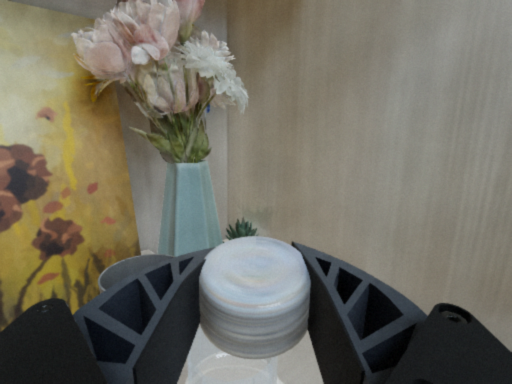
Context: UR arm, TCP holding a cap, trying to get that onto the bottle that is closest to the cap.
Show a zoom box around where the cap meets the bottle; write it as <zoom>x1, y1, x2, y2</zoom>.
<zoom>130, 134, 380, 384</zoom>
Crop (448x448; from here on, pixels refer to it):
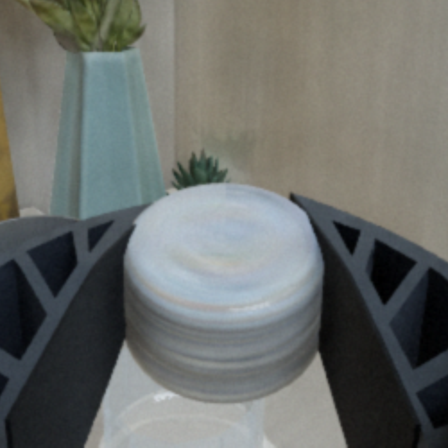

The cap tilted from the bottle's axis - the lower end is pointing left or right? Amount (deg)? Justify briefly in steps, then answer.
Lower end at (223, 314)
20 mm back along its center line: (224, 238)
If it were straight, that would be at (224, 226)
The difference has a component of 1.0 px left
At about 5.08 px/mm, that's 1.0 / 5.08 = 0.2 mm
Its top leans asin(0.2 / 20) = 1° that way, so its lower end points right
So: right, 1°

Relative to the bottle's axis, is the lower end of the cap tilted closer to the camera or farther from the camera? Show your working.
Lower end at (223, 314)
20 mm back along its center line: (224, 238)
If it were straight, that would be at (224, 226)
The difference has a component of 9.4 px closer to the camera
At about 2.37 px/mm, that's 9.4 / 2.37 = 4.0 mm
Its top leans asin(4.0 / 20) = 12° that way, so its lower end points farther from the camera
So: farther
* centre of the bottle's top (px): (183, 380)
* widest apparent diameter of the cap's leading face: 199 px
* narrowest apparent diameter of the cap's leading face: 156 px
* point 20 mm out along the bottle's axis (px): (182, 298)
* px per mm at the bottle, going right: 4.6
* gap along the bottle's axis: 16.6 mm
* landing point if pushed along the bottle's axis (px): (222, 382)
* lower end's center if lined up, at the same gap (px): (182, 312)
